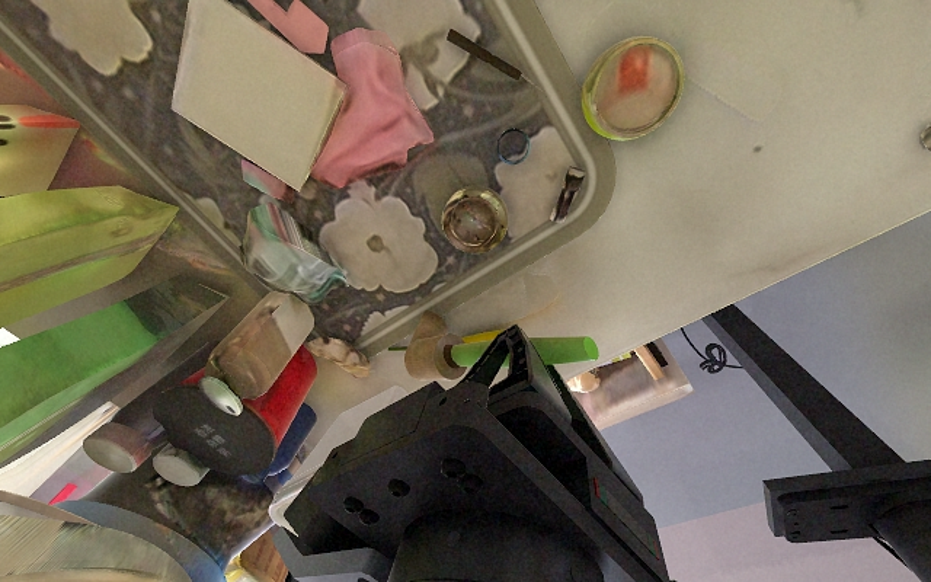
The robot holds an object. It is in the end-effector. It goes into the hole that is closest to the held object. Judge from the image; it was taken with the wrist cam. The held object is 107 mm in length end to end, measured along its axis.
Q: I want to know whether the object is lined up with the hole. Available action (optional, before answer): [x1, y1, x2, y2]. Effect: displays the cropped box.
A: [390, 280, 540, 430]
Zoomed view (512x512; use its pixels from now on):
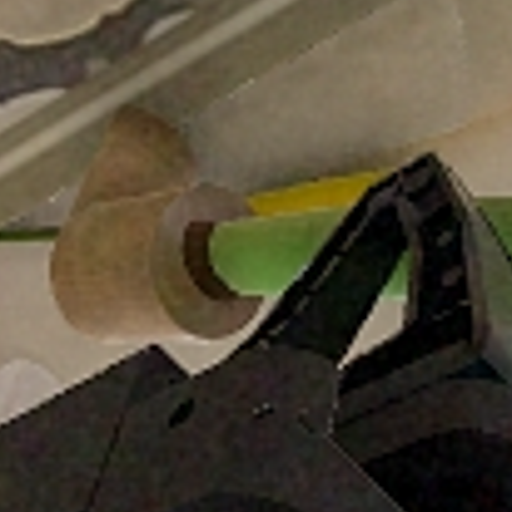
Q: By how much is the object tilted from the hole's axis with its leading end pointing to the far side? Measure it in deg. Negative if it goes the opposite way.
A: 7
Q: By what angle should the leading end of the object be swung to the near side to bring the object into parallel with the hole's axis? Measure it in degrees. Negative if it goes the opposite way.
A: 7
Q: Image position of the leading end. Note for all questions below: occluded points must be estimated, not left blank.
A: x=230, y=259
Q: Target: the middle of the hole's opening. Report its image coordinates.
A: x=212, y=261
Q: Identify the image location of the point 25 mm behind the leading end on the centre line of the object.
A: x=303, y=255
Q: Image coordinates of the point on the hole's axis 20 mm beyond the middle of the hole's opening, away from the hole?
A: x=278, y=254
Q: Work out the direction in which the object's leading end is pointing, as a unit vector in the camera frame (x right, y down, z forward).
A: [-0.54, 0.18, 0.82]
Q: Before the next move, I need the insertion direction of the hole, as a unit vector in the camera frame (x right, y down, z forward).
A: [-0.64, 0.20, 0.75]
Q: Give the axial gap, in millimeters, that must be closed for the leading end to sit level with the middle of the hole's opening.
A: 5.0 mm
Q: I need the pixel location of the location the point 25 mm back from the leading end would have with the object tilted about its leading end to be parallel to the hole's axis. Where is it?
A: x=316, y=250
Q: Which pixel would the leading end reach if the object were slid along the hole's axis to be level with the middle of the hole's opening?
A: x=214, y=261
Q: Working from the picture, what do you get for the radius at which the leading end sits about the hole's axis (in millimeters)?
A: 0.4
